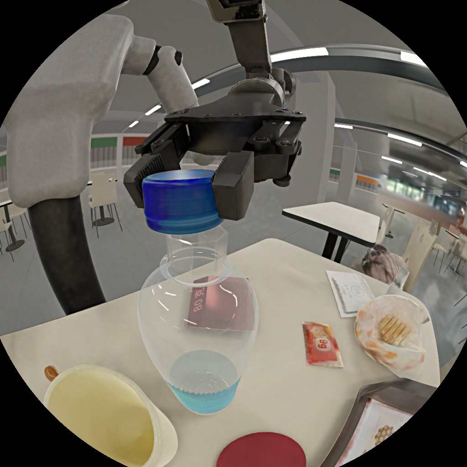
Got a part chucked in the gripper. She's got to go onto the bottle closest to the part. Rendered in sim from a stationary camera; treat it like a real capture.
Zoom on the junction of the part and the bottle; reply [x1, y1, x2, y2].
[100, 130, 270, 300]
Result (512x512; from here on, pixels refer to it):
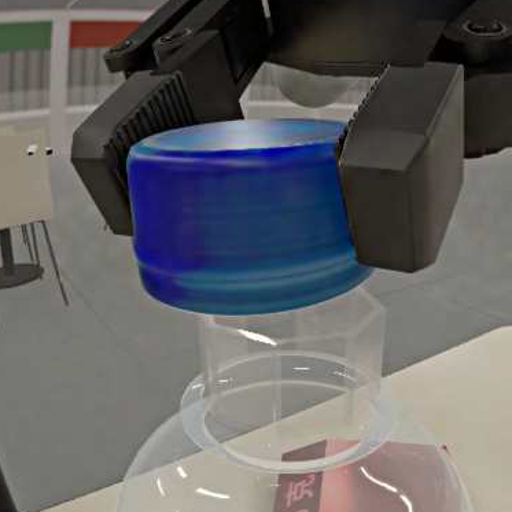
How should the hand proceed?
Tilt the part's tail end 4° to the right and 5° away from the viewer, pivoting on its lower end. Move the part 4 mm to the right. Then push it straight on.
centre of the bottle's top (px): [289, 303]
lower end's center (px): [258, 262]
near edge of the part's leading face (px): [255, 317]
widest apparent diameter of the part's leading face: 238 px
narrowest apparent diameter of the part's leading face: 91 px
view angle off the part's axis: 69°
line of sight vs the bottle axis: 69°
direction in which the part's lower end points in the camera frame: [-0.04, 0.89, 0.46]
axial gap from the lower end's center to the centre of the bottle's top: 6 mm
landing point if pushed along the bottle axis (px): [258, 303]
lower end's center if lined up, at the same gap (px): [290, 261]
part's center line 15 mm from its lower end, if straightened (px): [260, 146]
